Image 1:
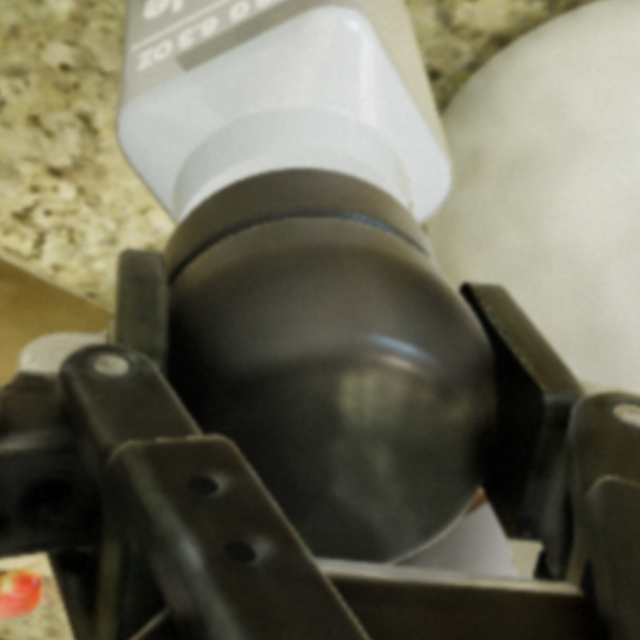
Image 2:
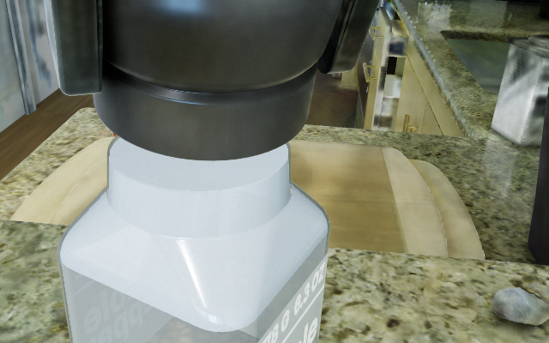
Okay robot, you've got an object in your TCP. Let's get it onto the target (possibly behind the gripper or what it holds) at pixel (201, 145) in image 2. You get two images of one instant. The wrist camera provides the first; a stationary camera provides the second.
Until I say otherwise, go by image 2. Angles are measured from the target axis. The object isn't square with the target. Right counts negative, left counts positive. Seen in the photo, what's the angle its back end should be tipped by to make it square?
3°
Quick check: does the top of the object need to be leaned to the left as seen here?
Yes.
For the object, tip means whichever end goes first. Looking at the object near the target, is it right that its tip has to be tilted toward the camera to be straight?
Yes
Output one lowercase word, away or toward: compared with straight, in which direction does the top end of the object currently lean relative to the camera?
toward
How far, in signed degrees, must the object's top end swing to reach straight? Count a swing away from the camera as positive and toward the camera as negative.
+9°
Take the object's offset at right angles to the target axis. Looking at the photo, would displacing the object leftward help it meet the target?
Yes
